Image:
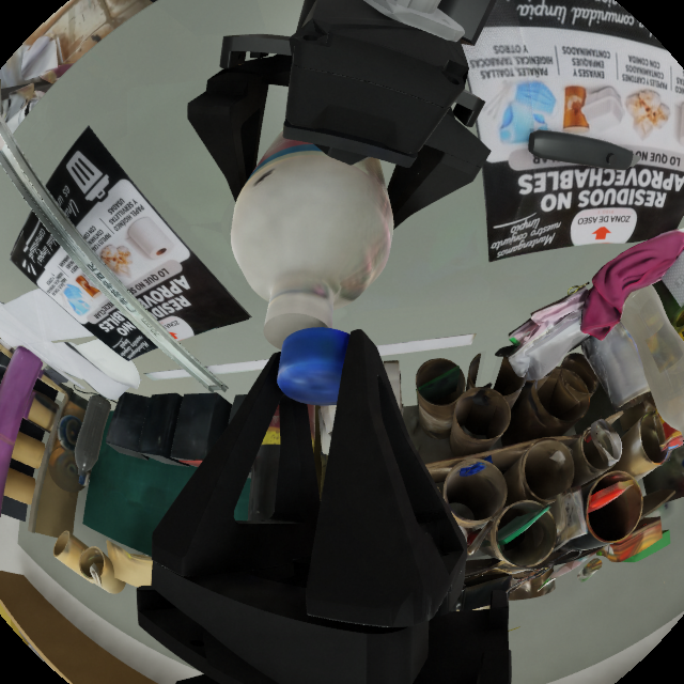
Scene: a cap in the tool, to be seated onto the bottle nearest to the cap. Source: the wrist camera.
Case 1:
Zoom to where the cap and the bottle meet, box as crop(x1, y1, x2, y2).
crop(240, 270, 430, 460)
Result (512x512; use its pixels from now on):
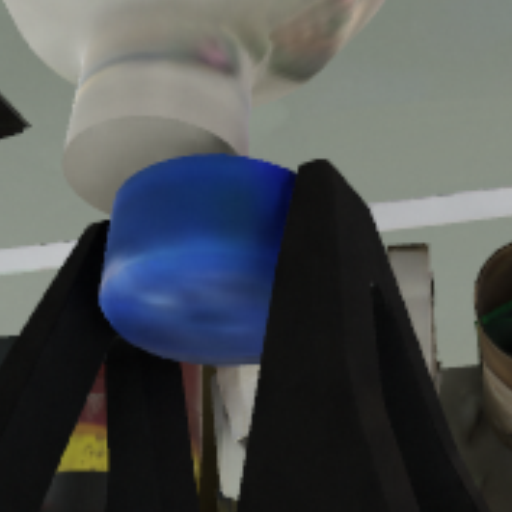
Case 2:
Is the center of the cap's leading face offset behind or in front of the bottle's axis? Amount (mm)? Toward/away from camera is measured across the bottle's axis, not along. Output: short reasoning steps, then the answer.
Leading end at [222, 219], bottle at [154, 175]
Gap along the axis ≈ 4.4 mm
Pushed straight on, it lands at [223, 191]
Its miss has a component of 9.1 px away from the viewer
Scale that way ≈ 4.4 px/mm
Offset = 9.1 / 4.4 = 2.1 mm
Final answer: 2.1 mm behind
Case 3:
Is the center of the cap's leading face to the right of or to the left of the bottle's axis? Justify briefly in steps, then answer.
Leading end at [222, 219], bottle at [154, 175]
Gap along the axis ≈ 4.4 mm
Pushed straight on, it lands at [223, 191]
Its miss has a component of 71.0 px to the right
Scale that way ≈ 7.67 px/mm
Offset = 71.0 / 7.67 = 9.3 mm
Final answer: right
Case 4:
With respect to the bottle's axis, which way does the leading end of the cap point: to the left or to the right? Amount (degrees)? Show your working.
Leading end at [222, 219]
10 mm back along its center line: [217, 288]
If it were straight, that would be at [218, 288]
The difference has a component of 0.7 px to the left
At about 8.18 px/mm, that's 0.7 / 8.18 = 0.1 mm
Its tail end leans asin(0.1 / 10) = 1° that way, so its leading end points to the right
Final answer: 1° right
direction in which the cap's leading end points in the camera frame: [0.02, -0.83, 0.55]
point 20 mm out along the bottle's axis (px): [138, 315]
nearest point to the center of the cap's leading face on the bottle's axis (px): [150, 204]
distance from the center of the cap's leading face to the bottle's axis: 9.5 mm
